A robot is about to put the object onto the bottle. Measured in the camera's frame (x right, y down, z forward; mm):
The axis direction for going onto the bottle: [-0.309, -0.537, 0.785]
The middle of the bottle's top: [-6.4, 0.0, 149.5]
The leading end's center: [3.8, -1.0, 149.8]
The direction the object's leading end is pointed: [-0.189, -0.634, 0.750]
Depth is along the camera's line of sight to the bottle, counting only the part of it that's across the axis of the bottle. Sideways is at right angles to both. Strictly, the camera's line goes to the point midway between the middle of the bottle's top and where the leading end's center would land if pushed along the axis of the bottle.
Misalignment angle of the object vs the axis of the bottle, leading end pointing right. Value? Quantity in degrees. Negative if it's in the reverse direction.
9

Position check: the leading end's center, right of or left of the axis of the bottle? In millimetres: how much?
9 mm right

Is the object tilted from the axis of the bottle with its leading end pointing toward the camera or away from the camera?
toward
